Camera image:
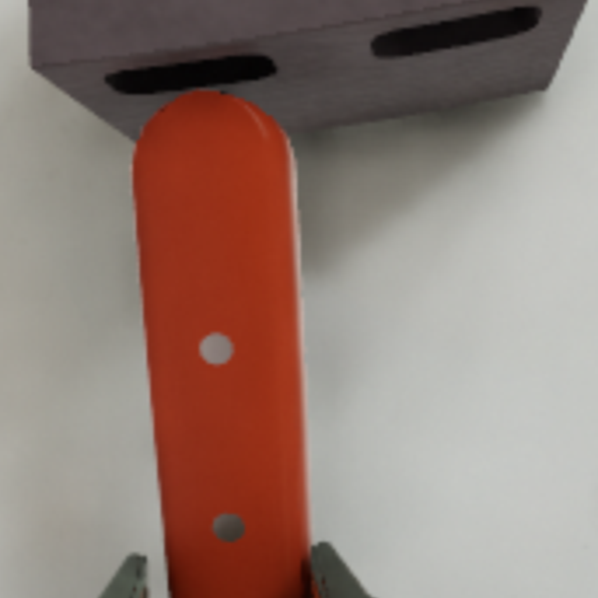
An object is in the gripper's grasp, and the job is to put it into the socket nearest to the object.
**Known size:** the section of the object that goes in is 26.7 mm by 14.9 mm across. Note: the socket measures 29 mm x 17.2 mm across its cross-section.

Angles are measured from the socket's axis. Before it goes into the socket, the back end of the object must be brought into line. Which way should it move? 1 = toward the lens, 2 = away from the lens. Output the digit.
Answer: 1

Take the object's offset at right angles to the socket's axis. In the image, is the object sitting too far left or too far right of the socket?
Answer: Right

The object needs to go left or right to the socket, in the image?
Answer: Left

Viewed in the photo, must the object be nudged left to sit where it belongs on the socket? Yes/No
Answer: Yes
